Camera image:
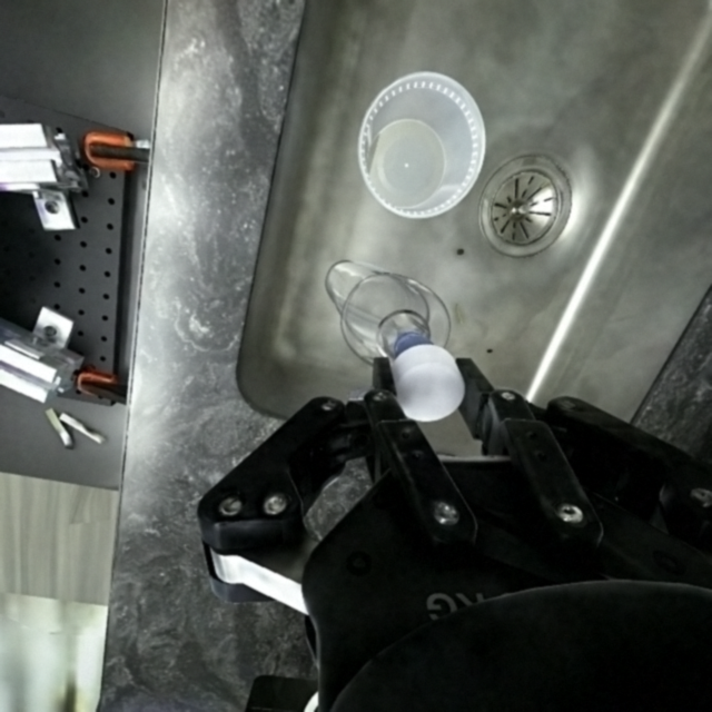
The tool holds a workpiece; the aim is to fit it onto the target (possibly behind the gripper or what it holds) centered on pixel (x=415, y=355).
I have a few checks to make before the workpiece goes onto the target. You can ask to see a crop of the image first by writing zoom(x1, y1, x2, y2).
zoom(340, 290, 460, 410)
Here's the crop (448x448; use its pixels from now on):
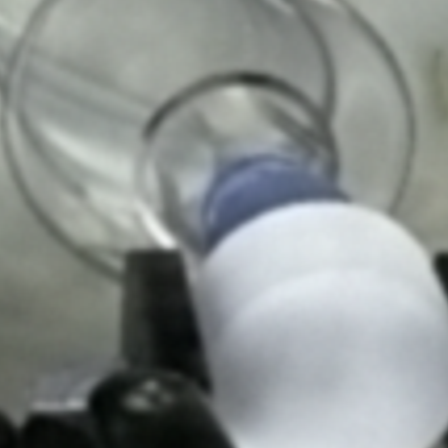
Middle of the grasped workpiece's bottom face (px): (311, 310)
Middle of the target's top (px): (282, 243)
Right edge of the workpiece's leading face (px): (435, 311)
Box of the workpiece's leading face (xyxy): [186, 200, 436, 410]
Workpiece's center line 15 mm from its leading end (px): (332, 376)
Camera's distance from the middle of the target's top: 17.2 cm
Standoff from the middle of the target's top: 4.9 mm
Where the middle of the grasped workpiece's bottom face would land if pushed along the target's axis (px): (302, 296)
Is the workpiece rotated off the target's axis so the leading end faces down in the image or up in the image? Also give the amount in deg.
Up, 10.2 degrees
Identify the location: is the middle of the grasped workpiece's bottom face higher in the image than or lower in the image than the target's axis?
Lower
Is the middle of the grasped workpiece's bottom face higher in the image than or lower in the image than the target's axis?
Lower
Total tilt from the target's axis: 10.6 degrees
